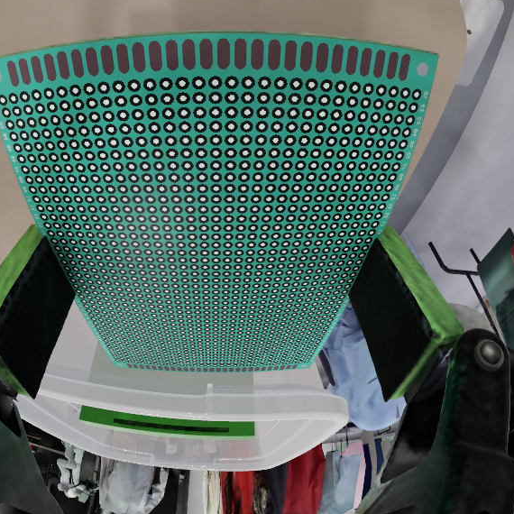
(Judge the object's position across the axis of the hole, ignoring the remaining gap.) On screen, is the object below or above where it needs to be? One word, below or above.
above

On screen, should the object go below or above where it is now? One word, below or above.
below

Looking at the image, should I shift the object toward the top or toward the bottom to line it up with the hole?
Shift it toward the bottom of the image.

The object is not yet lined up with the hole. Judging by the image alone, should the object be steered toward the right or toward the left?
Toward the left
